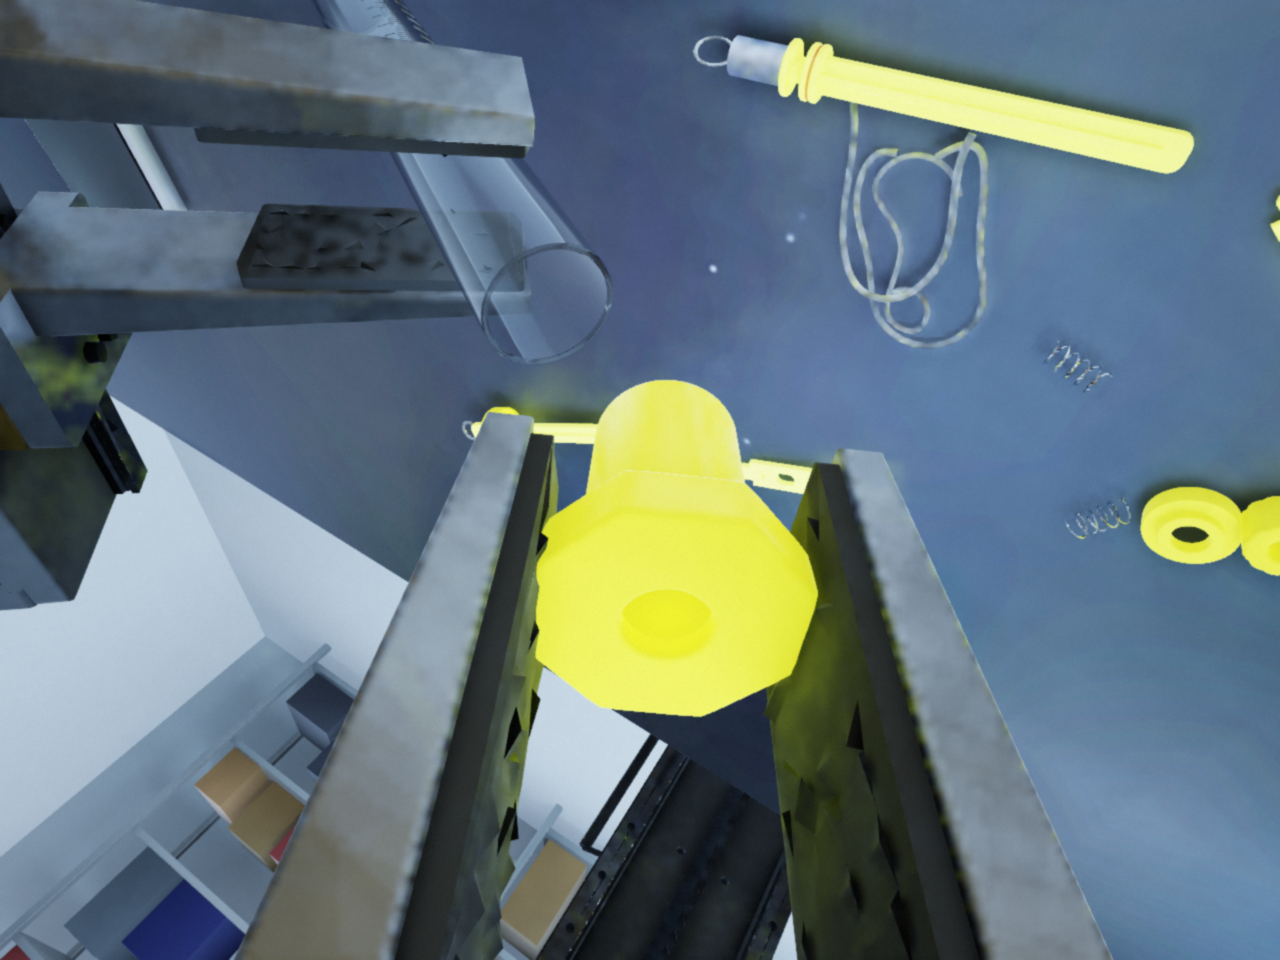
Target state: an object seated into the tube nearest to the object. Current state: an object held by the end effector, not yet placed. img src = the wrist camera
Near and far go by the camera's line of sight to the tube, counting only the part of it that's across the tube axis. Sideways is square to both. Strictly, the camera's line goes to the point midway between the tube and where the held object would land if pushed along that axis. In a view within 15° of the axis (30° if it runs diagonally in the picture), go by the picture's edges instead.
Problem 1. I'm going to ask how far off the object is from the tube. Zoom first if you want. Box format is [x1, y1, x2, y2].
[480, 150, 1010, 680]
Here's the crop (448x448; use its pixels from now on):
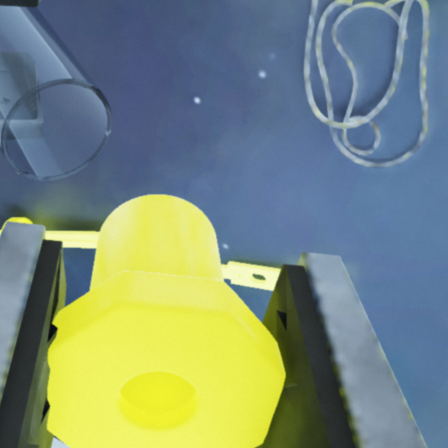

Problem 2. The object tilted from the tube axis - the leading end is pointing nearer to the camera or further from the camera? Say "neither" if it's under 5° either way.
Further

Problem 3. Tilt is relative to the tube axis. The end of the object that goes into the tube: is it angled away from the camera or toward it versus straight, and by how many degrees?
Away from the camera, 25°

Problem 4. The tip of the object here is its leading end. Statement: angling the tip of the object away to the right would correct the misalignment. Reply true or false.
false

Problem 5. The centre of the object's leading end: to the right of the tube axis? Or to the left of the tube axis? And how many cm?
Right, 0.30 cm

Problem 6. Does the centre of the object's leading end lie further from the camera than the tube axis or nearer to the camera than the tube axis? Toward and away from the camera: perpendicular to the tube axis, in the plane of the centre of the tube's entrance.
Further

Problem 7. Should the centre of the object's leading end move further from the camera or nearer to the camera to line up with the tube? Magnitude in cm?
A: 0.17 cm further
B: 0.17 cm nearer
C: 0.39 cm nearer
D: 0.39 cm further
B
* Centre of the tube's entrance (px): (59, 134)
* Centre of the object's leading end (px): (157, 246)
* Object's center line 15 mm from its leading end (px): (157, 315)
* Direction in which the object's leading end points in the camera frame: [0.03, -0.57, 0.82]
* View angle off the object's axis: 32°
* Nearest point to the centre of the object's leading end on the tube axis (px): (134, 252)
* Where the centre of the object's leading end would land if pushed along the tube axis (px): (79, 130)
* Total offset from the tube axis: 0.34 cm
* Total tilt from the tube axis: 30°
